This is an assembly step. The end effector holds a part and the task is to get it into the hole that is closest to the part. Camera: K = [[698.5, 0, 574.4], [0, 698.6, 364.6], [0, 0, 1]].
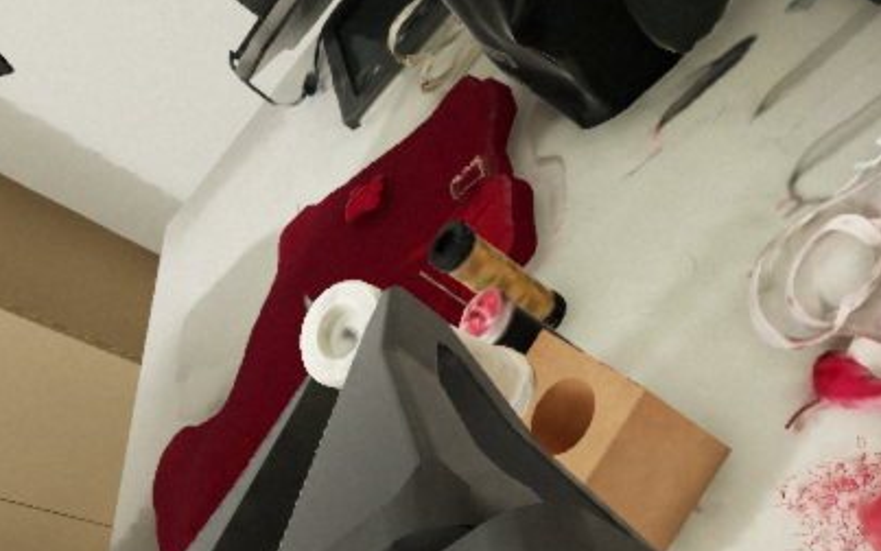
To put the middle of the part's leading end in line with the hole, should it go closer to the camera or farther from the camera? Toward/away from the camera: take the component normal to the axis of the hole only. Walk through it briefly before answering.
Leading end at [503, 388], hole at [561, 415]
Gap along the axis ≈ 23.3 mm
Pushed straight in, it lands at [563, 422]
Its miss has a component of 5.1 px closer to the camera
Scale that way ≈ 2.49 px/mm
Offset = 5.1 / 2.49 = 2.0 mm
So: farther
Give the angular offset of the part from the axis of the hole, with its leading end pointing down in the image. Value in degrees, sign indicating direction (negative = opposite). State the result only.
-6
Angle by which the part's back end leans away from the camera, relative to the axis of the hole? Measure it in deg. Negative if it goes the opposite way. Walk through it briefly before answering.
If it were straight, the part would be seen about 53° from end-on
It's seen about 32° from end-on
Its back end leans 53 - 32 = 21° closer to the camera, so its leading end points farther from the camera
So: -21
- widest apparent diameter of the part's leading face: 78 px
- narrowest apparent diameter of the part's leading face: 66 px
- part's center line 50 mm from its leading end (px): [366, 340]
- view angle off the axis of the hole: 48 degrees
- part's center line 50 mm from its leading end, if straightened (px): [331, 289]
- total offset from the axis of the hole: 2.5 mm
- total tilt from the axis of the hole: 22 degrees
